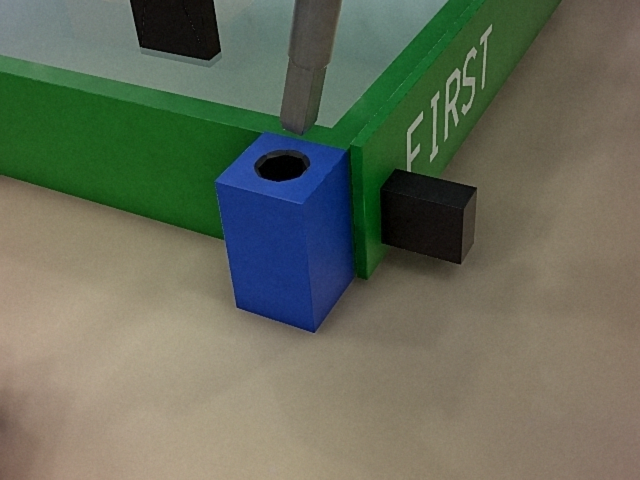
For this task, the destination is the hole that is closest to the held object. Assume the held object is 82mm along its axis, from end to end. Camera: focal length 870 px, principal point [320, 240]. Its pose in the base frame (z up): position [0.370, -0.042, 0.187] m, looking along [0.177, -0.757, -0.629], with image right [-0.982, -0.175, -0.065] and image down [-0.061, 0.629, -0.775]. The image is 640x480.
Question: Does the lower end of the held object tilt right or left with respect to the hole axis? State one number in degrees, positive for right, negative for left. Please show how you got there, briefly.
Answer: Lower end at [296, 129]
30 mm back along its center line: [313, 28]
If it were straight, that would be at [287, 29]
The difference has a component of 26.8 px right
At about 3.87 px/mm, that's 26.8 / 3.87 = 6.9 mm
Its top leans asin(6.9 / 30) = 13° that way, so its lower end points left
Answer: -13

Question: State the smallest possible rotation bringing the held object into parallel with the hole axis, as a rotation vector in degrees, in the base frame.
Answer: [-5, 12, 0]

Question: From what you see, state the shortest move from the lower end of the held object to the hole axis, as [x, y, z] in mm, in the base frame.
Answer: [4.1, 4.3, 0.0]

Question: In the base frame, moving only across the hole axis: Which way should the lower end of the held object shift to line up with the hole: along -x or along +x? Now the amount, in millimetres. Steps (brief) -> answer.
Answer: Move right ≈ -5.1 mm, along [-0.97, -0.26, 0.00]
Move farther from the camera ≈ -3.1 mm, along [0.26, -0.97, 0.00]
x: -5.1 × -0.97 + -3.1 × 0.26 = 4.1 mm
Answer: 4.1 mm +x

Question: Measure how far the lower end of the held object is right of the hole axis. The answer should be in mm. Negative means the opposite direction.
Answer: 5.1

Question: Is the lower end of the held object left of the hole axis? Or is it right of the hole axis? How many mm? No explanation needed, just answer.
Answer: 5.1 mm right

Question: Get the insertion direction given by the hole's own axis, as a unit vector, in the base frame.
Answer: [0.00, 0.00, -1.00]

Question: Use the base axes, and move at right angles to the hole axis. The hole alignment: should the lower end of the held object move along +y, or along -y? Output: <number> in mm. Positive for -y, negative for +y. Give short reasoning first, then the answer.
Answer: Move right ≈ -5.1 mm, along [-0.97, -0.26, 0.00]
Move farther from the camera ≈ -3.1 mm, along [0.26, -0.97, 0.00]
y: -5.1 × -0.26 + -3.1 × -0.97 = 4.3 mm
Answer: -4.3

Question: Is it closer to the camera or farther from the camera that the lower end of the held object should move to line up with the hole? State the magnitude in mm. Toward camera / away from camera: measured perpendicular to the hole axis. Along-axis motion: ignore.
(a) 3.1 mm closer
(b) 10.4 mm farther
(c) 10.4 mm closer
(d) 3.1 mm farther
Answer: a

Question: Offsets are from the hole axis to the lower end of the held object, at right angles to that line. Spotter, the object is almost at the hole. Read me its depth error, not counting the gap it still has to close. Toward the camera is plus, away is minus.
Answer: -3.1 mm
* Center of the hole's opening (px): [282, 165]
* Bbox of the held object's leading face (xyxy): [279, 120, 313, 138]
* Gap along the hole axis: 9.4 mm
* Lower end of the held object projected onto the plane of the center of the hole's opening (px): [299, 157]
